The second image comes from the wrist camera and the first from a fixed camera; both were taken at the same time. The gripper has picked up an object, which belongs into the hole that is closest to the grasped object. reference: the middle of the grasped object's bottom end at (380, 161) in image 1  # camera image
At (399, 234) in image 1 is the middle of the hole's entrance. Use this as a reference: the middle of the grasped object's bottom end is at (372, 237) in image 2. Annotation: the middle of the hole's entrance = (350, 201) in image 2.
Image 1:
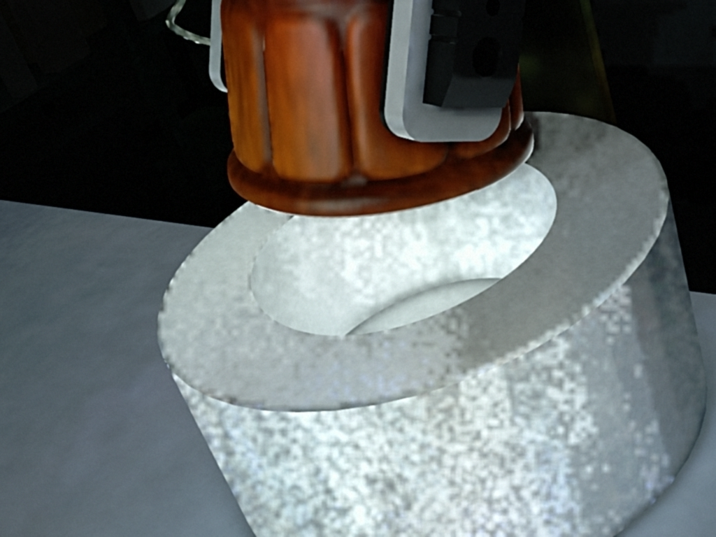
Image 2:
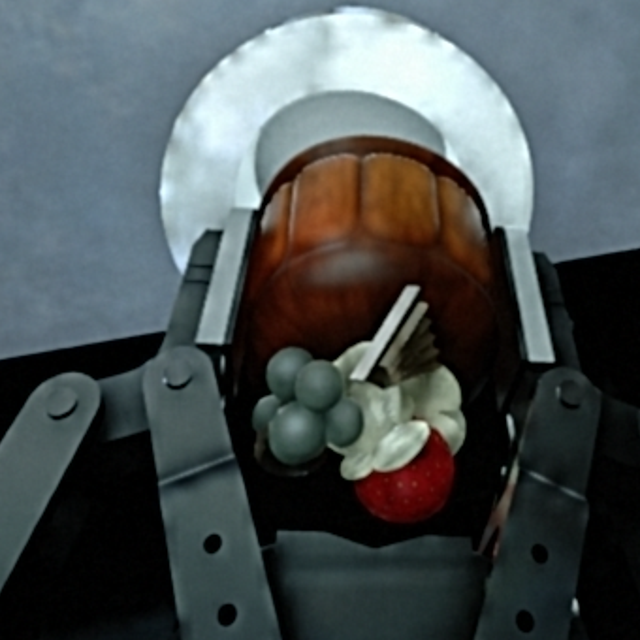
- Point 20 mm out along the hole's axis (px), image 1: (369, 149)
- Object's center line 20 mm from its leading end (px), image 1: (368, 66)
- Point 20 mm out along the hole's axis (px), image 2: (349, 226)
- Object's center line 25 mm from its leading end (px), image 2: (370, 298)
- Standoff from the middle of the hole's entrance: 13.2 mm
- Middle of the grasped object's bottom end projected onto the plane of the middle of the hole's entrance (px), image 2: (371, 220)
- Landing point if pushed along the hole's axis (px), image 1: (399, 215)
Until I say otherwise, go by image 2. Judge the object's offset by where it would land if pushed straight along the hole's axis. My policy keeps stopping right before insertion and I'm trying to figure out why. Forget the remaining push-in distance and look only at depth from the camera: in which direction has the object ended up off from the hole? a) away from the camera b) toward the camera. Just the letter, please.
a
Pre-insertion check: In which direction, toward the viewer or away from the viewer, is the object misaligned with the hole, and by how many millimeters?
Away from the viewer, 5.9 mm
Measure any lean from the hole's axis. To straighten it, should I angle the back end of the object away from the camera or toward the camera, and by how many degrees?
Toward the camera, 12 degrees
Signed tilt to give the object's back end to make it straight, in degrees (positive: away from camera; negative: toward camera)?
-12°
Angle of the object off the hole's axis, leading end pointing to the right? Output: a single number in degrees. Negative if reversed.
3
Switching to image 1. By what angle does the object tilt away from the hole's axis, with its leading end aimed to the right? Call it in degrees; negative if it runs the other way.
-12
